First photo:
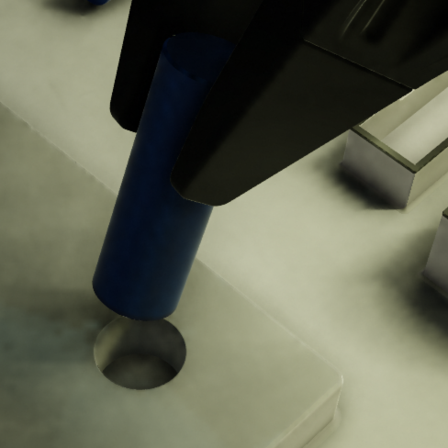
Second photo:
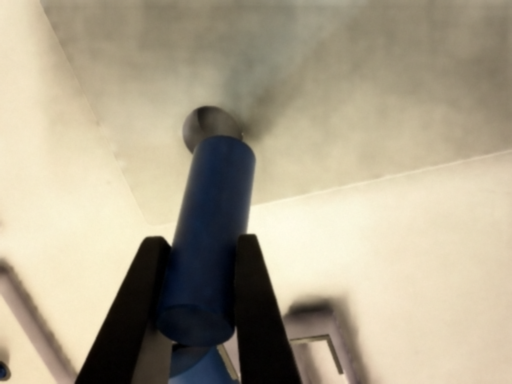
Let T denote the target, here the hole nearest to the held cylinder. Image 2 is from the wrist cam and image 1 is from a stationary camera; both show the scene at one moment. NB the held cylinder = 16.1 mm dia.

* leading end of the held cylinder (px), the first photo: [135, 292]
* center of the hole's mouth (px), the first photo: [140, 350]
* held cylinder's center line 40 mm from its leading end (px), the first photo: [196, 107]
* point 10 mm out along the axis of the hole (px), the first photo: [140, 319]
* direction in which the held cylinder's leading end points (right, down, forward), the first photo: [-0.29, 0.73, 0.62]
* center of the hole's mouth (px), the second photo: [212, 135]
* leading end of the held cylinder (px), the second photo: [224, 157]
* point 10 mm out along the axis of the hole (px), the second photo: [201, 150]
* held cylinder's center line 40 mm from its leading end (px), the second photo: [201, 289]
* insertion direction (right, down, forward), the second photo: [0.21, -0.46, 0.86]
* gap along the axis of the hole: 10 mm
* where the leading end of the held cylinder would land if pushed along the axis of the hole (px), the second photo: [233, 143]
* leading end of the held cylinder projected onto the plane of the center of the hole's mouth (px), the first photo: [134, 323]
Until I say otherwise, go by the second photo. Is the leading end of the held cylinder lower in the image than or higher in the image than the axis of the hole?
lower
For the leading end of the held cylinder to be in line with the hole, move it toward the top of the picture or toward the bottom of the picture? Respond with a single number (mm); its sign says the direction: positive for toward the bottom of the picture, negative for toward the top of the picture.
-2
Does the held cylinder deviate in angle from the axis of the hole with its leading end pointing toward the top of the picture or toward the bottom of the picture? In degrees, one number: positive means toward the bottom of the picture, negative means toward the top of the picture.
-19
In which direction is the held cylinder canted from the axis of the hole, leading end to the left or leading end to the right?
left
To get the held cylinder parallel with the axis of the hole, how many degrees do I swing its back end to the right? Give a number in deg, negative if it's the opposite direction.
-6
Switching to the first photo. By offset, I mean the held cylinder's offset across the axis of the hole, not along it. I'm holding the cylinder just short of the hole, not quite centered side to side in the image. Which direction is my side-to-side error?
Leftward.
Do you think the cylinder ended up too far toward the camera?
No
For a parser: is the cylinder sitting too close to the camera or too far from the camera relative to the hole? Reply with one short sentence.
It is too far from the camera.
